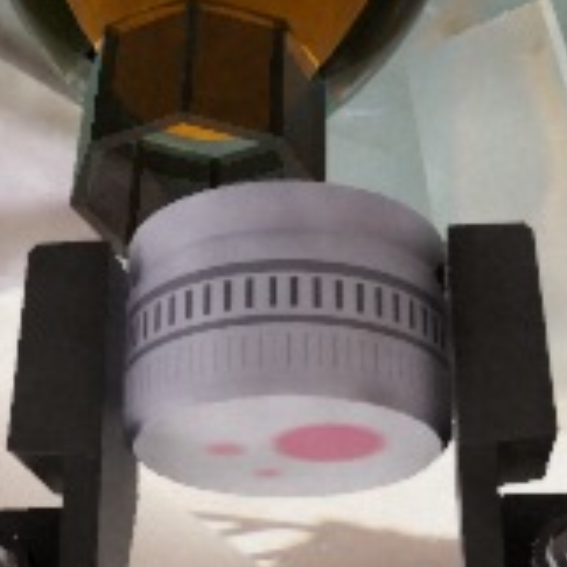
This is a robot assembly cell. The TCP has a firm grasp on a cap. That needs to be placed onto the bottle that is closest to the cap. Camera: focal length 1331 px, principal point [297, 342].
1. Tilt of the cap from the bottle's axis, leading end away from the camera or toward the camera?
Toward
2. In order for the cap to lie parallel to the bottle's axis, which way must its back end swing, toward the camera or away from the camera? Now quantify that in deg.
Toward, 10°
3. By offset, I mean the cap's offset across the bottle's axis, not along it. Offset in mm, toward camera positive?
-1.7 mm
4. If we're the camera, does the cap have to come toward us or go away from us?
toward us
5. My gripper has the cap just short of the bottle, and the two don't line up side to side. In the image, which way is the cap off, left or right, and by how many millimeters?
Right, 8.5 mm
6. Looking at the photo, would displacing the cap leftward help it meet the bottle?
Yes
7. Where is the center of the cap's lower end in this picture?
[287, 261]
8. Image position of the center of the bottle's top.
[197, 203]
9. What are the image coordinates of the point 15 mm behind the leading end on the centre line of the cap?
[287, 414]
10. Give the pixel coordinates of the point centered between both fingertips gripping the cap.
[285, 281]
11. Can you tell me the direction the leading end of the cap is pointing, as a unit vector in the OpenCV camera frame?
[0.00, -0.91, 0.40]
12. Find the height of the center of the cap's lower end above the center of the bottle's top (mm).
5.0 mm
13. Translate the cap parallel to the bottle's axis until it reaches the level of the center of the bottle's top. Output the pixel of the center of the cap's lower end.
[288, 219]
